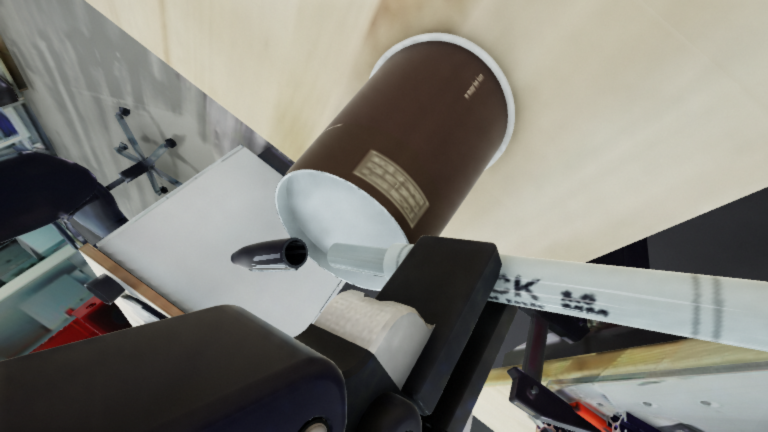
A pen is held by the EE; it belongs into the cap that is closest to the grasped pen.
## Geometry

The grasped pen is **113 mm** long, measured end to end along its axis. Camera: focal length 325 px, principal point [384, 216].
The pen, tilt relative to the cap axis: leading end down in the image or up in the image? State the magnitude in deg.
Up, 8 degrees
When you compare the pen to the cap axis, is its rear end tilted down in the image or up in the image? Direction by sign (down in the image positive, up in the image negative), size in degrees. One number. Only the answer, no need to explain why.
8
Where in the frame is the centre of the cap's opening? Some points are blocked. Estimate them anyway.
[295, 252]
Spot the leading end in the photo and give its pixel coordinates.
[336, 254]
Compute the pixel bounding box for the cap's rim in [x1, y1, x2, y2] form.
[284, 240, 306, 265]
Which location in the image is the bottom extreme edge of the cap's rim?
[296, 265]
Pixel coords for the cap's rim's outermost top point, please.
[295, 240]
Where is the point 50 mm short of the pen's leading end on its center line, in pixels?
[467, 273]
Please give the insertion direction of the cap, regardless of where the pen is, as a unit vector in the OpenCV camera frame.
[-0.76, 0.13, 0.63]
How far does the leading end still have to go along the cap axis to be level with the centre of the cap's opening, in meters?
0.0255 m
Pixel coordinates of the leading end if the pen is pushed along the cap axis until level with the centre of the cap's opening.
[294, 258]
